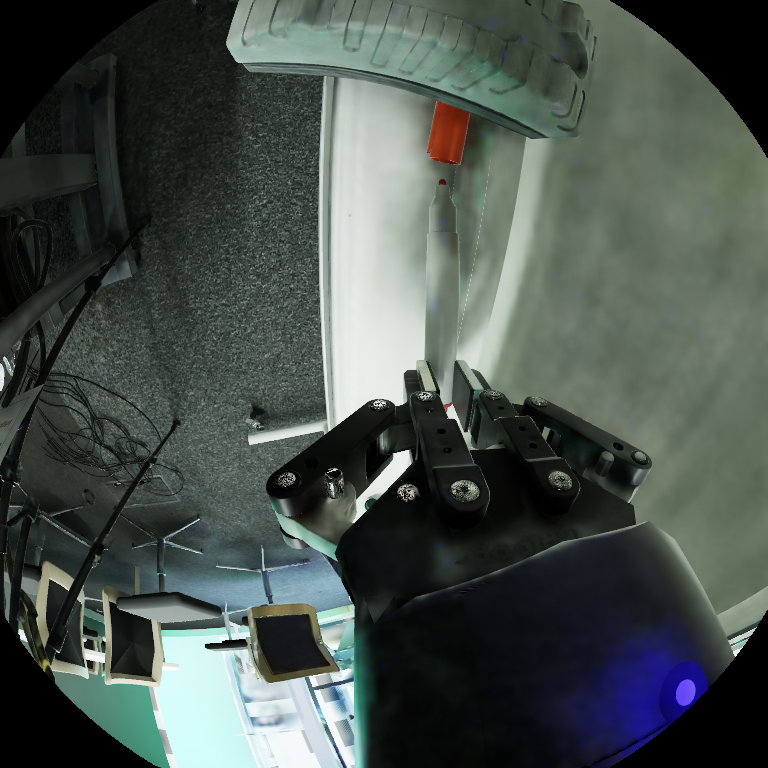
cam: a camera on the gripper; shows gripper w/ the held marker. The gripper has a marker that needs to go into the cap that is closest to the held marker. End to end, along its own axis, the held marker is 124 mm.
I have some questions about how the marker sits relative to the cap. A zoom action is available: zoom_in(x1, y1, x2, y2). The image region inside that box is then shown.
zoom_in(390, 140, 490, 240)
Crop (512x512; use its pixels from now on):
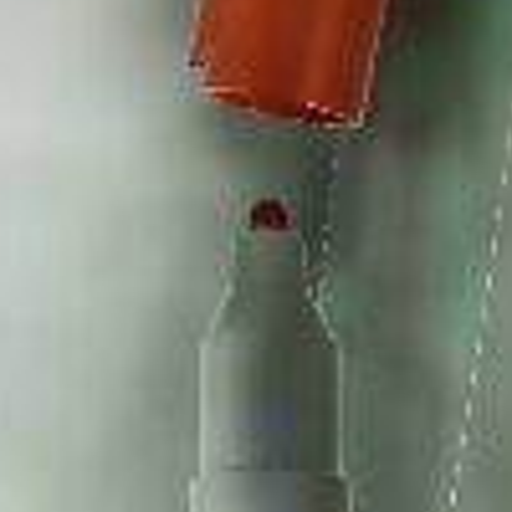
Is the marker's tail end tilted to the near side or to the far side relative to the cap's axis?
near side
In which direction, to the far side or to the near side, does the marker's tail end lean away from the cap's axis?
near side
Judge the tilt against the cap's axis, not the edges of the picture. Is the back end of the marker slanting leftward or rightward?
It slants rightward.
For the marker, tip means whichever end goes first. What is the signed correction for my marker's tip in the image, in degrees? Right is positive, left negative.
12°
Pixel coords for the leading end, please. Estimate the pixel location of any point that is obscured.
(267, 202)
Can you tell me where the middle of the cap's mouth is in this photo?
(281, 108)
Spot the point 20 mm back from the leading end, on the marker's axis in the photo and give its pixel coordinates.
(271, 385)
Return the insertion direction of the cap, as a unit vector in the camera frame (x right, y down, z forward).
[0.16, -0.80, -0.58]
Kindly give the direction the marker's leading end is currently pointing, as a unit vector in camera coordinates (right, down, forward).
[0.00, -0.95, -0.31]
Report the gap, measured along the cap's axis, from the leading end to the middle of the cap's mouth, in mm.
10
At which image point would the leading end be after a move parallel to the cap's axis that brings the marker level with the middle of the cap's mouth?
(287, 109)
